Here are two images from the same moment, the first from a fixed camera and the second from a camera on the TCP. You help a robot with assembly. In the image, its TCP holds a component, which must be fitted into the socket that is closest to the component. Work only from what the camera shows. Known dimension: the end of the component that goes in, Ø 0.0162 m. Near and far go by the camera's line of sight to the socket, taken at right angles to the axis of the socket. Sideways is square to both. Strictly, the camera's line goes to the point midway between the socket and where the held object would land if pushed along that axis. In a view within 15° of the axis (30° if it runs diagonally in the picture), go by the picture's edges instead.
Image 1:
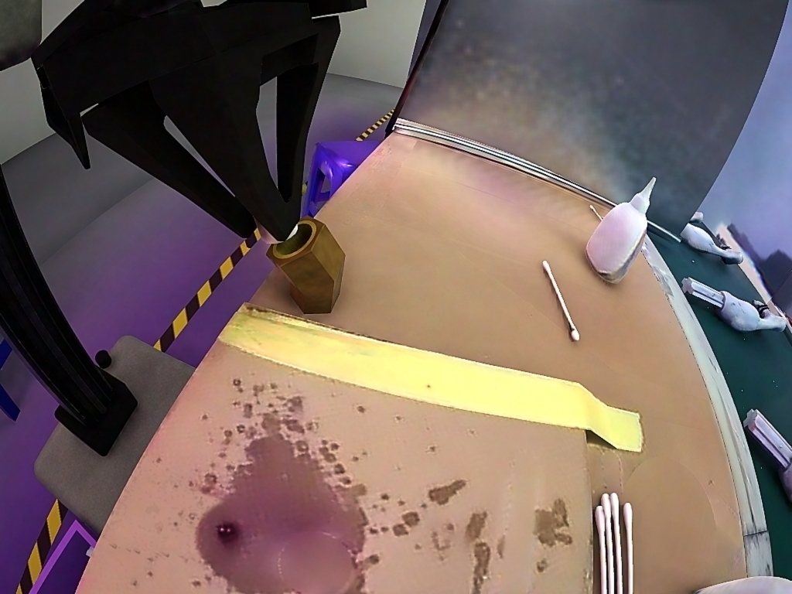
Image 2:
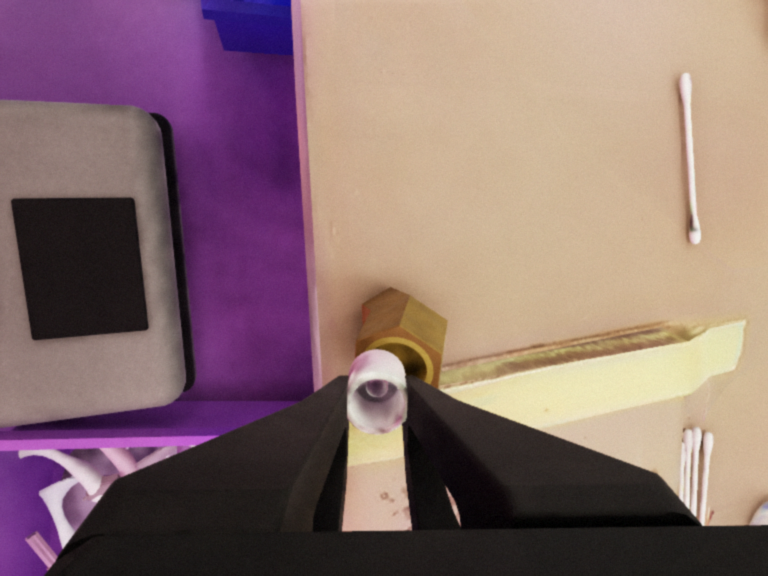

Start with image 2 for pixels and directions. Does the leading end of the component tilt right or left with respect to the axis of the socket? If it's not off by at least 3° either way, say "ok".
left
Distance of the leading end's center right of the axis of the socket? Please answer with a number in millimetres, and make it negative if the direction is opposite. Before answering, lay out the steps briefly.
Leading end at (376, 375), socket at (396, 369)
Gap along the axis ≈ 4.4 mm
Pushed straight in, it lands at (380, 366)
Its miss has a component of 16.4 px left
Scale that way ≈ 3.45 px/mm
Offset = 16.4 / 3.45 = 4.8 mm
Answer: -4.8
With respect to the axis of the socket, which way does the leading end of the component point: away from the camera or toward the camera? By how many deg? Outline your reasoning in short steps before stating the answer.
Leading end at (376, 375)
10 mm back along its center line: (377, 391)
If it were straight, that would be at (368, 397)
The difference has a component of 7.8 px toward the camera
At about 3.02 px/mm, that's 7.8 / 3.02 = 2.6 mm
Its tail end leans asin(2.6 / 10) = 15° that way, so its leading end points away from the camera
Answer: away, 15°
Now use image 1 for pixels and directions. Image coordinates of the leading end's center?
(279, 232)
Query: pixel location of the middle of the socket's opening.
(293, 238)
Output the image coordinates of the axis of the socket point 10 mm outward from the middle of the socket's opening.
(281, 222)
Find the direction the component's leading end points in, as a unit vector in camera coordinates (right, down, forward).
[0.07, 0.72, 0.70]
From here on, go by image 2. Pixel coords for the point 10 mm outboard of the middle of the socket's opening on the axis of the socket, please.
(390, 390)
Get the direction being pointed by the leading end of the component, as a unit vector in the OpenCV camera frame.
[-0.02, -0.21, 0.98]
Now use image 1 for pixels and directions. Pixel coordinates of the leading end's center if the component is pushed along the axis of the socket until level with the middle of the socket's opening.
(285, 239)
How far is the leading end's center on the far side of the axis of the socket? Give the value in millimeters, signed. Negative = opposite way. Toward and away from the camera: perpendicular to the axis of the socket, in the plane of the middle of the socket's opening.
+3.8
